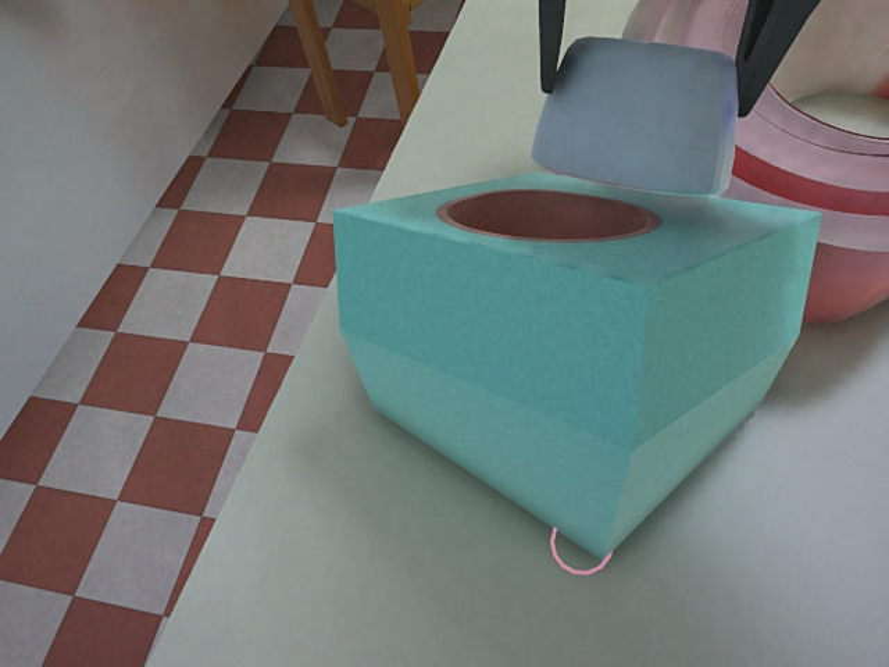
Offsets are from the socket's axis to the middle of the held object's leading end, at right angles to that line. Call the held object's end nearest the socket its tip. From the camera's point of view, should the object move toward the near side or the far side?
Toward the near side.

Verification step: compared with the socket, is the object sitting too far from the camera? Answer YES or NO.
YES

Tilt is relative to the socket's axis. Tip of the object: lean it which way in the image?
Right

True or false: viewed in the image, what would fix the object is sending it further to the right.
False

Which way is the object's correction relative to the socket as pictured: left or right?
Left

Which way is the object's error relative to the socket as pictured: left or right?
Right

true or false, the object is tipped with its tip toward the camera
true
